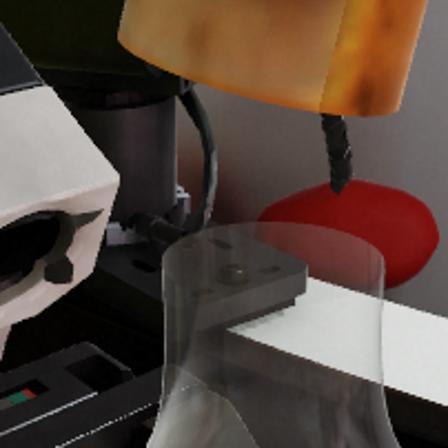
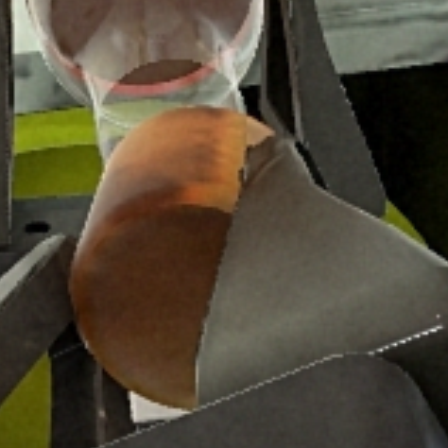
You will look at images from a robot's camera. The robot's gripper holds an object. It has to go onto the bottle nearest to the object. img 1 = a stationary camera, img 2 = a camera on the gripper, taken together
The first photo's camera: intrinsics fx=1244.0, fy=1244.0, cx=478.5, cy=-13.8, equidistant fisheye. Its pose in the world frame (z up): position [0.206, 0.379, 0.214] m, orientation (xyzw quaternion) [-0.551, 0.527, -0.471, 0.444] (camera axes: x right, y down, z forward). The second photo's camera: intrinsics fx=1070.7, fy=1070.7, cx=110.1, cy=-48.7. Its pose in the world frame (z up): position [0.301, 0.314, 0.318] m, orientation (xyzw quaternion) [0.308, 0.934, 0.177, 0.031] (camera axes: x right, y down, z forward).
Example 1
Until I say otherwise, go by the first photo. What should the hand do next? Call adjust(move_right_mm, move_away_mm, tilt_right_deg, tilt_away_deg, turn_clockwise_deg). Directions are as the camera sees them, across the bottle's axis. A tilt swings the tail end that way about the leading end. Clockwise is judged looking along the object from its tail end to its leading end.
adjust(1.8, 1.7, -13, -3, 0)
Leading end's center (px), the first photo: (258, 69)
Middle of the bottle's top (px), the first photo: (273, 260)
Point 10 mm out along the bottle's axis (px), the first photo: (273, 179)
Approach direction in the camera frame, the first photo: [-0.05, 0.99, 0.16]
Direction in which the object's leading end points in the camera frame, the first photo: [-0.27, 0.96, 0.07]
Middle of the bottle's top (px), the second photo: (171, 127)
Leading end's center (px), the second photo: (204, 205)
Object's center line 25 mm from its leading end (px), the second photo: (192, 293)
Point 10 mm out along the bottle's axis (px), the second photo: (178, 158)
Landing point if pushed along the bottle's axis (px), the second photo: (186, 127)
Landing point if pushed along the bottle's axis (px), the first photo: (257, 266)
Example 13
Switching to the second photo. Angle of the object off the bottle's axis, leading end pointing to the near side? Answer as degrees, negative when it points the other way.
-9.6
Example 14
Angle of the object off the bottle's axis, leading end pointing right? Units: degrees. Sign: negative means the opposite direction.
9.4
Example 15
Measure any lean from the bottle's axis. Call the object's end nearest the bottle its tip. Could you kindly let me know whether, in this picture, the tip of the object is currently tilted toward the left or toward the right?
The tip is tilted toward the right.
